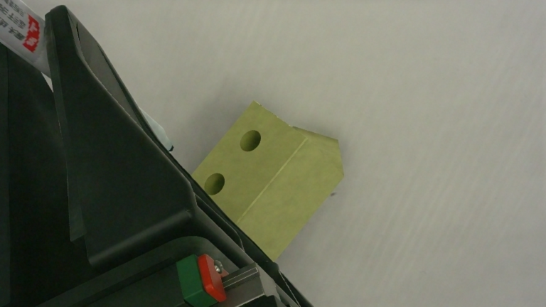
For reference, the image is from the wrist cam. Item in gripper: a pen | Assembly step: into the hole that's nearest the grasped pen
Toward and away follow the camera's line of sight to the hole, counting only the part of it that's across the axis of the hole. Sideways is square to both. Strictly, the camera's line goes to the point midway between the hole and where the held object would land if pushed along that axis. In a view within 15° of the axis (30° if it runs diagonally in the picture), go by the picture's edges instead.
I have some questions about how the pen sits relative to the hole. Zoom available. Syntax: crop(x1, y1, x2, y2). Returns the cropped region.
crop(140, 130, 250, 240)
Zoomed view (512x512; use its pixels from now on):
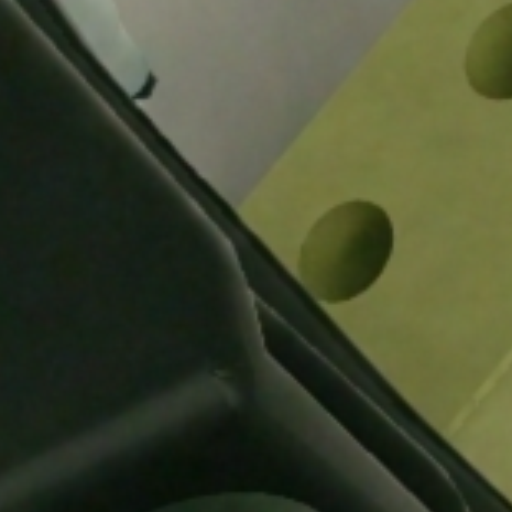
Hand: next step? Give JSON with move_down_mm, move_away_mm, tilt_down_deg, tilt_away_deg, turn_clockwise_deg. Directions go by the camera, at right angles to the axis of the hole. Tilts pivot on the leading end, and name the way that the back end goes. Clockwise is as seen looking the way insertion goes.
{"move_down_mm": 0.7, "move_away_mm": 0.2, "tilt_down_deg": 1, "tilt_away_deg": 12, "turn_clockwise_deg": 0}
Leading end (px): [145, 92]
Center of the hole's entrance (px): [345, 250]
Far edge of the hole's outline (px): [312, 226]
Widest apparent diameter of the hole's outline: 113 px
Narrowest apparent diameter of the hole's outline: 83 px
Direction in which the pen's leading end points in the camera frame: [0.30, 0.35, 0.89]
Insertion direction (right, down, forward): [0.47, 0.43, 0.77]
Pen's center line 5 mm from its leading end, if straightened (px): [105, 62]
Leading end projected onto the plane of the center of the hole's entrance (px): [352, 245]
